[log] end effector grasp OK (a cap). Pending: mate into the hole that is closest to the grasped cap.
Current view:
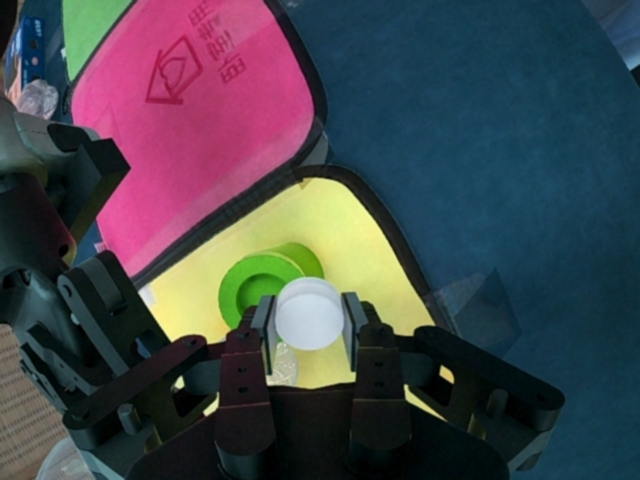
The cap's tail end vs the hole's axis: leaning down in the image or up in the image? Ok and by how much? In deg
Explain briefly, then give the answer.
Leading end at (309, 305)
10 mm back along its center line: (309, 316)
If it were straight, that would be at (310, 311)
The difference has a component of 5.3 px down in the image
At about 2.02 px/mm, that's 5.3 / 2.02 = 2.6 mm
Its tail end leans asin(2.6 / 10) = 15° that way, so its leading end points up in the image
Answer: Down, 15°
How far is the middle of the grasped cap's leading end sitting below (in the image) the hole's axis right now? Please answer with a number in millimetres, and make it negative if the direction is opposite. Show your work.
Leading end at (309, 305), hole at (264, 301)
Gap along the axis ≈ 27.5 mm
Pushed straight in, it lands at (305, 292)
Its miss has a component of 8.7 px up in the image
Scale that way ≈ 1.67 px/mm
Offset = 8.7 / 1.67 = 5.2 mm
Answer: -5.2
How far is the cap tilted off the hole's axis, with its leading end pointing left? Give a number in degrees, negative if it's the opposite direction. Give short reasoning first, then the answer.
Leading end at (309, 305)
10 mm back along its center line: (309, 316)
If it were straight, that would be at (310, 311)
The difference has a component of 1.3 px left
At about 2.13 px/mm, that's 1.3 / 2.13 = 0.6 mm
Its tail end leans asin(0.6 / 10) = 3° that way, so its leading end points right
Answer: -3
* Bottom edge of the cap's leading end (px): (309, 331)
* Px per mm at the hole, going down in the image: 1.7
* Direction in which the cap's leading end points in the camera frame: [-0.05, -0.34, 0.94]
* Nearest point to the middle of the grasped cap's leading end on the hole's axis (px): (261, 316)
